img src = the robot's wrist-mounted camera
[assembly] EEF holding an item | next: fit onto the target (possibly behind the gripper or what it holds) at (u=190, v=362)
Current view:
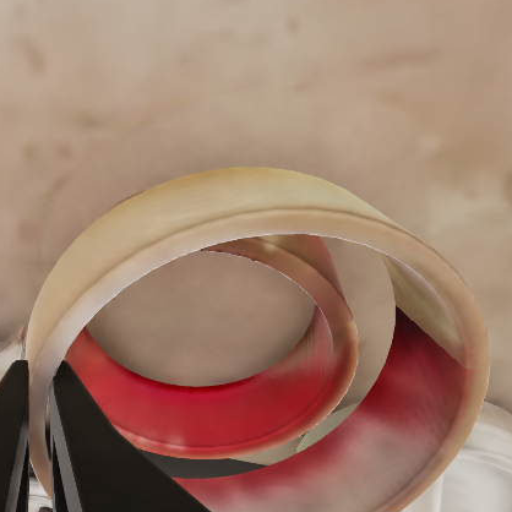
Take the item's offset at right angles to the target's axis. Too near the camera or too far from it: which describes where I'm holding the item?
Too near the camera.
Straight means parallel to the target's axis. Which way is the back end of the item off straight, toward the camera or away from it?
Toward the camera, by 6°.
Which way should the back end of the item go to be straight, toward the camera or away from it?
Away from the camera, by 6°.
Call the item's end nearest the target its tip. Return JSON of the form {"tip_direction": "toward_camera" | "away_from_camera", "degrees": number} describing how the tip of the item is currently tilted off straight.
{"tip_direction": "away_from_camera", "degrees": 6}
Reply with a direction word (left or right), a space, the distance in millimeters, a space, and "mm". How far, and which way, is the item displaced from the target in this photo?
right 5.8 mm
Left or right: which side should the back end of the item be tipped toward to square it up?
Left
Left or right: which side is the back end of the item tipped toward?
Right
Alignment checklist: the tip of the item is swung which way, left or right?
left
